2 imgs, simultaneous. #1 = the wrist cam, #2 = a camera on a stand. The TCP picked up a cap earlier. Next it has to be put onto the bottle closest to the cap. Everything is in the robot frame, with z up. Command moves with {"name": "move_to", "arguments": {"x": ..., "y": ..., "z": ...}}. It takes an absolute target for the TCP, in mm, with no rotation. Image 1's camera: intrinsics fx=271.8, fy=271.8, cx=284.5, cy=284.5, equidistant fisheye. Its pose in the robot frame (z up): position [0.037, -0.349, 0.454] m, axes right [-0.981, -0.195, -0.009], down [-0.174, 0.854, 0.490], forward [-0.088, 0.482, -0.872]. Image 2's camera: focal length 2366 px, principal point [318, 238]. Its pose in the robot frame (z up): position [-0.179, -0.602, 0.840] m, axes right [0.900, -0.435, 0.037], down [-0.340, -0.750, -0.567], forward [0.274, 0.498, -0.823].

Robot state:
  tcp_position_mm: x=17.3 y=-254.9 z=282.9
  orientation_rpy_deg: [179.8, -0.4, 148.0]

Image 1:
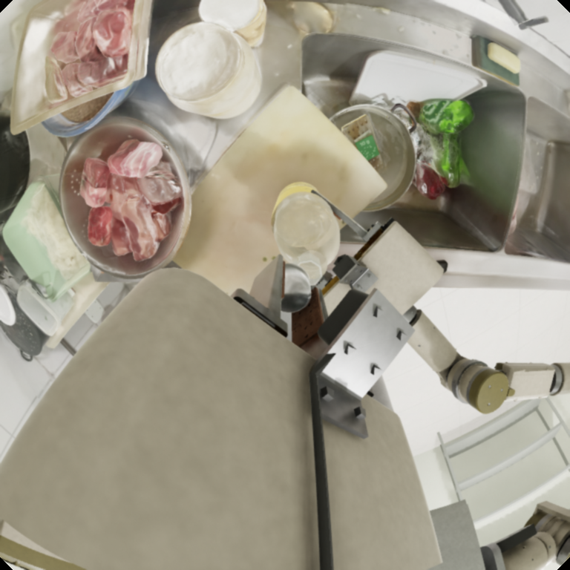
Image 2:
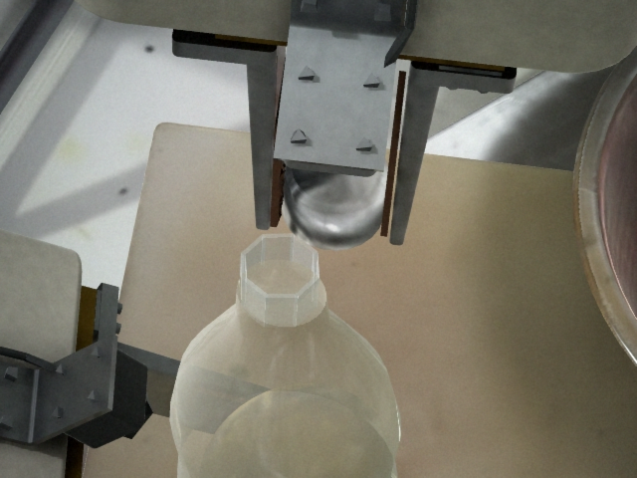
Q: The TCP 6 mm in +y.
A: {"name": "move_to", "arguments": {"x": 17.3, "y": -248.9, "z": 282.9}}
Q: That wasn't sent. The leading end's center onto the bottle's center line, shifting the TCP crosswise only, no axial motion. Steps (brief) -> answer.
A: Now at x=17.3 y=-254.9 z=282.9
Move by x=-15.8 y=1.6 z=0.0
x: 17.3 - 15.8 = 1.5
y: -254.9 + 1.6 = -253.3
z: 282.9 + 0.0 = 282.9
Answer: {"name": "move_to", "arguments": {"x": 1.5, "y": -253.3, "z": 282.9}}
